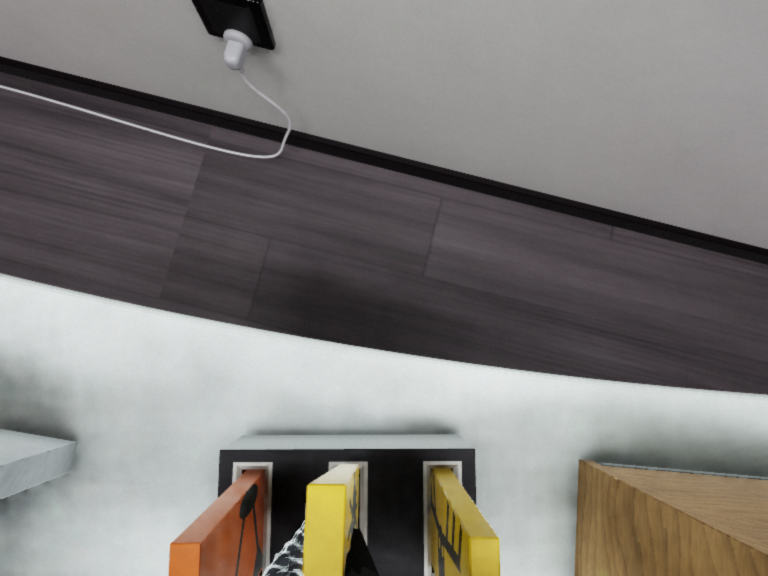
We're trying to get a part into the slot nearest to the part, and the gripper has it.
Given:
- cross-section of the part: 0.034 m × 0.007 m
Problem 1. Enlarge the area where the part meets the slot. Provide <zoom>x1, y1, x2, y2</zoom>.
<zoom>220, 326, 470, 576</zoom>
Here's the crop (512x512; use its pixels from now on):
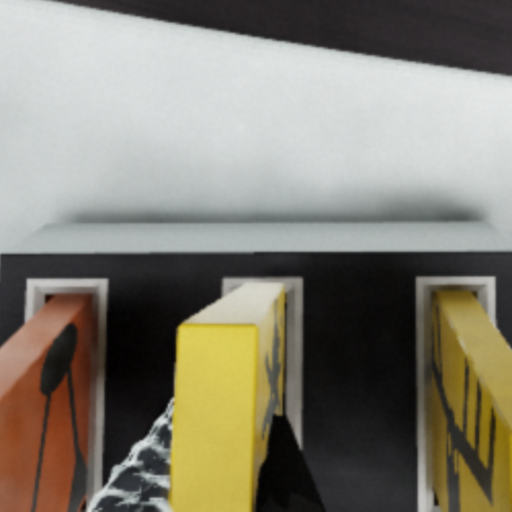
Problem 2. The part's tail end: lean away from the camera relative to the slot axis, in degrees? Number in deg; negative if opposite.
-10
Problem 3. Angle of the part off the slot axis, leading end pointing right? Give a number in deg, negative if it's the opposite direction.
2
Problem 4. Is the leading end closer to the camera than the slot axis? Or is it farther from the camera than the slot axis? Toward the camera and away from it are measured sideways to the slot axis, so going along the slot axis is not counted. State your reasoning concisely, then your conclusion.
Leading end at [262, 390], slot at [261, 402]
Gap along the axis ≈ 5.7 mm
Pushed straight in, it lands at [263, 379]
Its miss has a component of 22.8 px closer to the camera
Scale that way ≈ 6.09 px/mm
Offset = 22.8 / 6.09 = 3.7 mm
Answer: Closer
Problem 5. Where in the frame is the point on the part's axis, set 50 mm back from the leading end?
[242, 447]
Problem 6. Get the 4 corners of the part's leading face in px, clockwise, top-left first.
[244, 282], [285, 282], [280, 504], [237, 504]
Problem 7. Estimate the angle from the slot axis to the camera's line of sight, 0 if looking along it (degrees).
18°
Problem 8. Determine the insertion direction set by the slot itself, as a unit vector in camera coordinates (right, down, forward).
[-0.03, 0.13, 0.99]
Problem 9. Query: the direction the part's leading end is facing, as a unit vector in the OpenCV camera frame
[-0.02, 0.30, 0.95]
